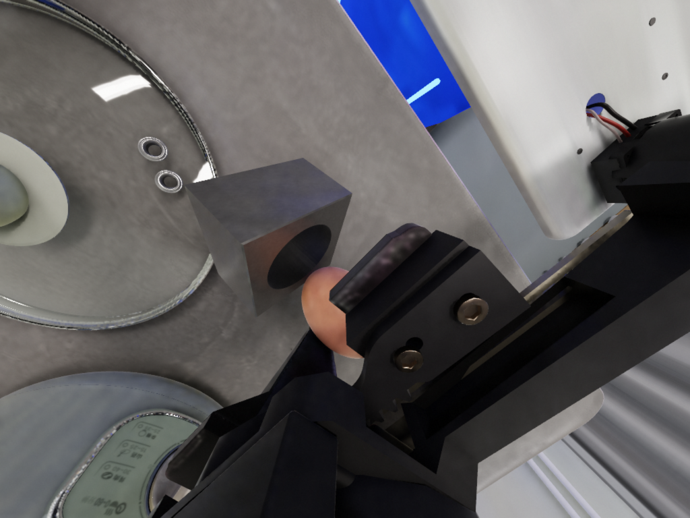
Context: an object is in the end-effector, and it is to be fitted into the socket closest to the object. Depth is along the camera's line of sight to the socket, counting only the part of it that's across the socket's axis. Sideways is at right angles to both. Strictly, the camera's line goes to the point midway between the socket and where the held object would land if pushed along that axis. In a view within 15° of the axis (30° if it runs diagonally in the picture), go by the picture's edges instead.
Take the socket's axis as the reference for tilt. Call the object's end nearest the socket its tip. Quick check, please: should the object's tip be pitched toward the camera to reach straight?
Yes
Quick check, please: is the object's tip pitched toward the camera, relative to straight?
No
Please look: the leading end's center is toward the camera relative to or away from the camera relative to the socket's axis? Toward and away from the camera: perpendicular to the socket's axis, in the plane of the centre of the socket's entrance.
Away
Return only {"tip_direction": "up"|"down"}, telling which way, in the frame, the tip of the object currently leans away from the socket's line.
{"tip_direction": "up"}
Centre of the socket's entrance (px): (302, 258)
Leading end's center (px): (314, 274)
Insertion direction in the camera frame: [-0.73, -0.62, 0.28]
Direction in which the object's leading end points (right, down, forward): [-0.62, -0.69, 0.37]
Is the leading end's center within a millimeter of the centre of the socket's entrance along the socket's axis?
Yes
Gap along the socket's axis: 1 mm
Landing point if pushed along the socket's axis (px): (313, 273)
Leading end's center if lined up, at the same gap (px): (303, 259)
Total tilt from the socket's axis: 8.7°
